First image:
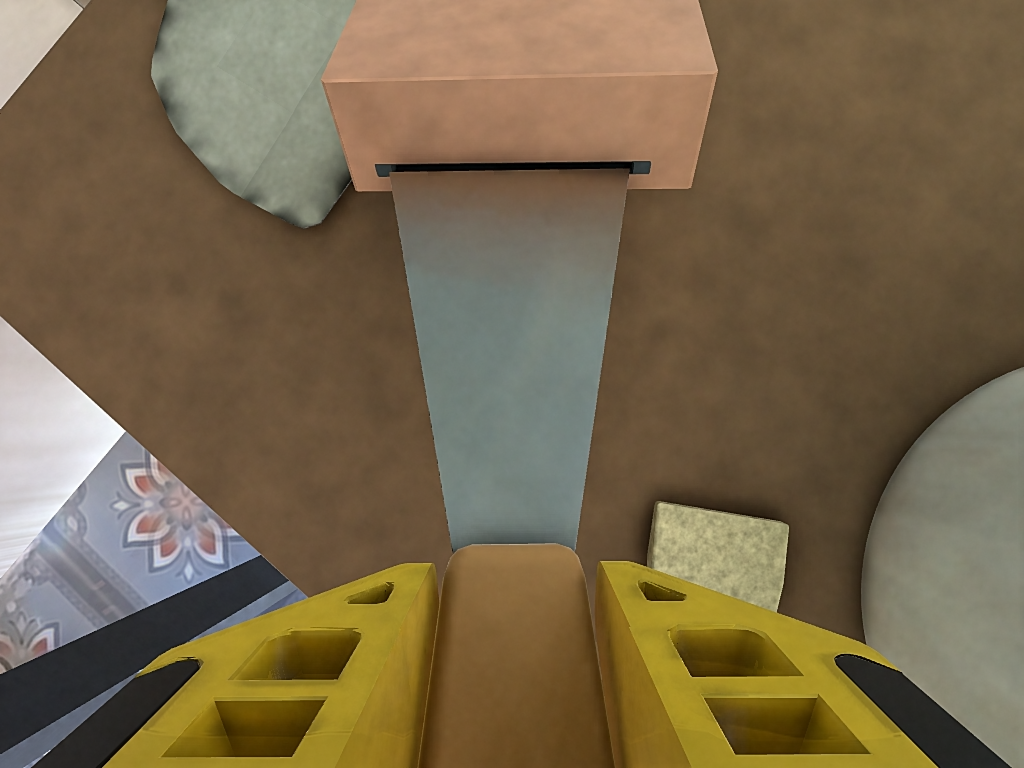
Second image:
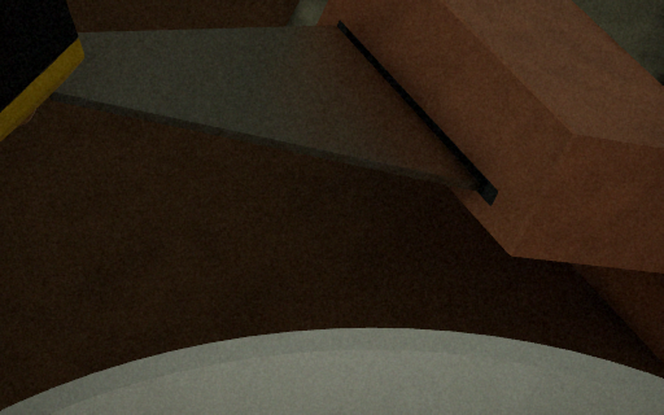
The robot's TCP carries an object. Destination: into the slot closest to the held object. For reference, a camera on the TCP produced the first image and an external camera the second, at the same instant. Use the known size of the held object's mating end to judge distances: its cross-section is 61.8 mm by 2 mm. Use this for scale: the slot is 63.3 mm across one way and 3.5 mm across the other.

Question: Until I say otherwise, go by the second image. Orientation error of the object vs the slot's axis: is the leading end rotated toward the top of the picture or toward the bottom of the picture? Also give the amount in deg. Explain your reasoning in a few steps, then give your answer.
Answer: Leading end at x=405, y=105
50 mm back along its center line: x=230, y=87
If it were straight, that would be at x=224, y=76
The difference has a component of 10.4 px toward the bottom of the picture
At about 4.78 px/mm, that's 10.4 / 4.78 = 2.2 mm
Its tail end leans asin(2.2 / 50) = 3° that way, so its leading end points toward the top of the picture
Answer: up, 3°
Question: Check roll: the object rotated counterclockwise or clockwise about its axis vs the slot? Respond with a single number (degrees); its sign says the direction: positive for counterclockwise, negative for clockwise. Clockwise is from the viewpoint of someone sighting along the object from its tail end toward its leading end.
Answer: -2
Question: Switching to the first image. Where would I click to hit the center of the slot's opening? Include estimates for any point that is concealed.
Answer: x=511, y=169
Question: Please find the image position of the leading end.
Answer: x=509, y=172
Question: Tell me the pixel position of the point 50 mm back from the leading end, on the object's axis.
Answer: x=511, y=320
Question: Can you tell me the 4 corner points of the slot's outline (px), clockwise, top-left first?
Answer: x=390, y=164, x=634, y=161, x=632, y=173, x=393, y=176
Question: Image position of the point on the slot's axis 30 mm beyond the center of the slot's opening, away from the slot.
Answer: x=504, y=248
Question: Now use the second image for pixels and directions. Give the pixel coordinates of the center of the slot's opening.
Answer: x=411, y=109
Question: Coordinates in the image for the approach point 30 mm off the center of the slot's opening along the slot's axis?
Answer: x=306, y=92
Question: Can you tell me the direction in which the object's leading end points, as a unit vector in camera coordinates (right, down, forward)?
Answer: [0.75, 0.05, 0.66]
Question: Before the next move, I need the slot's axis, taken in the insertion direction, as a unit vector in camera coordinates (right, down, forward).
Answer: [0.78, 0.10, 0.62]
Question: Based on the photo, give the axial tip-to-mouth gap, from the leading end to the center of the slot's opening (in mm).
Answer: 2.0 mm
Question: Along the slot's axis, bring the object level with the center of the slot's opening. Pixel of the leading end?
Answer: x=412, y=106
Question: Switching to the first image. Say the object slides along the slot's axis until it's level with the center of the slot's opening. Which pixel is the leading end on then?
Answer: x=509, y=167
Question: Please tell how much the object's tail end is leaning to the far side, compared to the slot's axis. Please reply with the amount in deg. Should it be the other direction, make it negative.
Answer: 0
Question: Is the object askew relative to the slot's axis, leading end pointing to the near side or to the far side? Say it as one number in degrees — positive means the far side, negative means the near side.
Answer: 0
